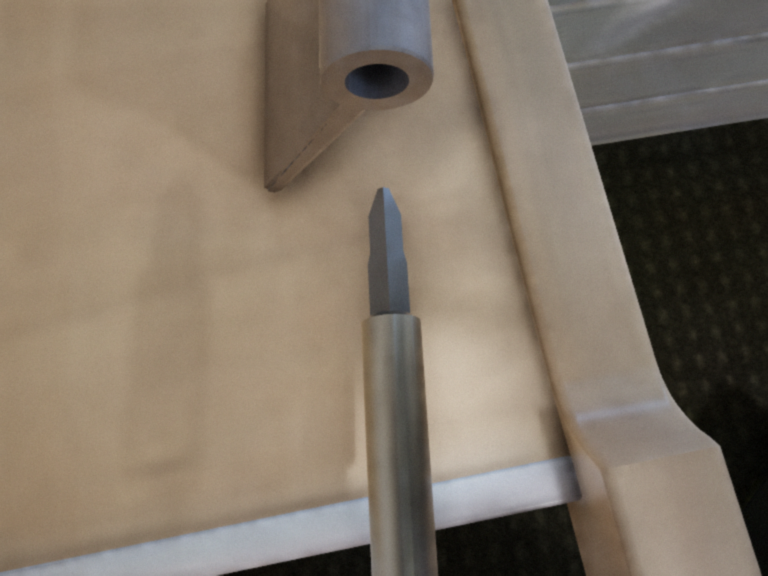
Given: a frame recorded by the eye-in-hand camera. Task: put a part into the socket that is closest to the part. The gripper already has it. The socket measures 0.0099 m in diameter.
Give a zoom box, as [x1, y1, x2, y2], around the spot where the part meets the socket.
[150, 0, 560, 410]
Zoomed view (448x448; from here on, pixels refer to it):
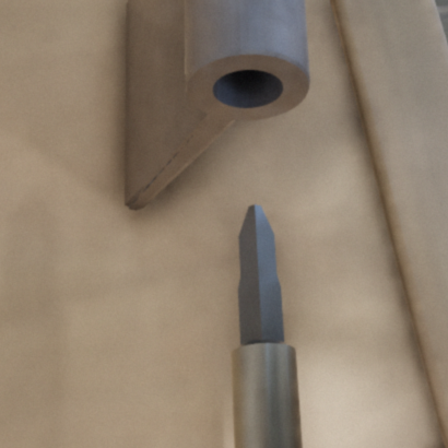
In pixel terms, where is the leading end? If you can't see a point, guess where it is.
[254, 207]
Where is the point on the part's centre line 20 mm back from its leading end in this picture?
[262, 340]
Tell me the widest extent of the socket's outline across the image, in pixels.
70
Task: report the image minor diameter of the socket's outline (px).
38
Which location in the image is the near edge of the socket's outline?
[247, 69]
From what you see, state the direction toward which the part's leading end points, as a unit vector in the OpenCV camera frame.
[-0.05, -0.95, 0.32]
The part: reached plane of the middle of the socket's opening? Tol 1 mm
No
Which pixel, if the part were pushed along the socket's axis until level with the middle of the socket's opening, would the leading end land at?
[251, 117]
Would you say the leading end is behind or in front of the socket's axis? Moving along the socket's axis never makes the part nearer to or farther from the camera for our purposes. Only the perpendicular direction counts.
Behind
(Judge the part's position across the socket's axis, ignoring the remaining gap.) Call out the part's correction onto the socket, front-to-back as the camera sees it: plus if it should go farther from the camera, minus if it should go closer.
-8 mm
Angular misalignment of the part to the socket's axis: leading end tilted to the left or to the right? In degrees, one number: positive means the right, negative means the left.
-1
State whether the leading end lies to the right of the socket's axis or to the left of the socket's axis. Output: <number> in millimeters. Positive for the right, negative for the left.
0
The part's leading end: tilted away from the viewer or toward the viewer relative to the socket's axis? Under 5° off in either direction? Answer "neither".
neither
